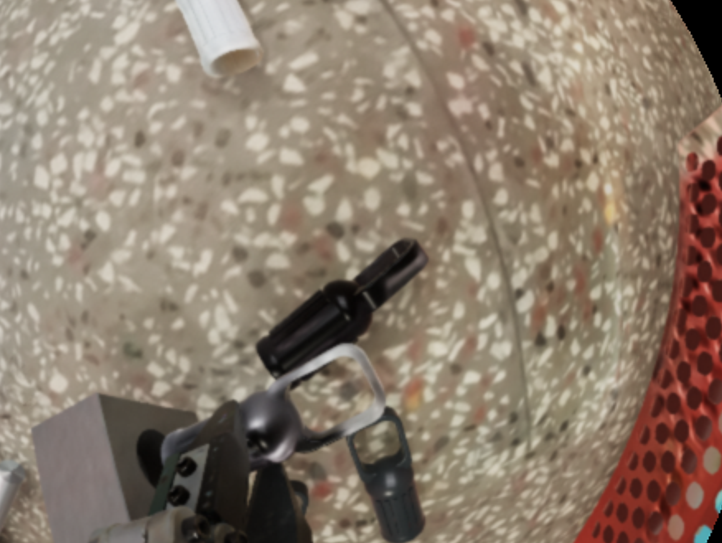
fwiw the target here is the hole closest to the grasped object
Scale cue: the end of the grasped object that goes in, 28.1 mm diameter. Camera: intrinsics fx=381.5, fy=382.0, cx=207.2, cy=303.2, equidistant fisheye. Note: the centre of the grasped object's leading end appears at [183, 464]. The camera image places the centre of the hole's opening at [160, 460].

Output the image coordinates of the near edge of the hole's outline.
[140, 467]

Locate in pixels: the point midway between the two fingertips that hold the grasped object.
[250, 430]

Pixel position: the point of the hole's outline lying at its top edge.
[147, 428]

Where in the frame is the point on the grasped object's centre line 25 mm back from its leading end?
[235, 442]

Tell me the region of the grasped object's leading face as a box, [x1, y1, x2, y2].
[160, 432, 204, 496]

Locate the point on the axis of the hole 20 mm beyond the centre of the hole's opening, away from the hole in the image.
[200, 444]

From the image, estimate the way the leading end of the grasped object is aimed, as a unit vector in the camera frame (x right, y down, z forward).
[-0.79, 0.51, 0.34]

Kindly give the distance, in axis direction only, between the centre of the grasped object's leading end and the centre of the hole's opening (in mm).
8.6

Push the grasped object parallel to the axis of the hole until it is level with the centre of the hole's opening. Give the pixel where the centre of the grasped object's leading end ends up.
[167, 470]

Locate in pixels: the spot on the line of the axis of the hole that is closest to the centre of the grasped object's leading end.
[176, 454]

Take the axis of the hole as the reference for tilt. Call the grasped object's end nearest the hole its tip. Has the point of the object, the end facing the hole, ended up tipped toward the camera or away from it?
Away from it

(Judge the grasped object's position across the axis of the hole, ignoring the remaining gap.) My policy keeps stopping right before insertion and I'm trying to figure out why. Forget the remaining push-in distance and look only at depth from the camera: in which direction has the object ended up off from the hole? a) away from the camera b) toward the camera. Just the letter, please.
a

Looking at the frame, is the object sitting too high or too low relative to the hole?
Too low
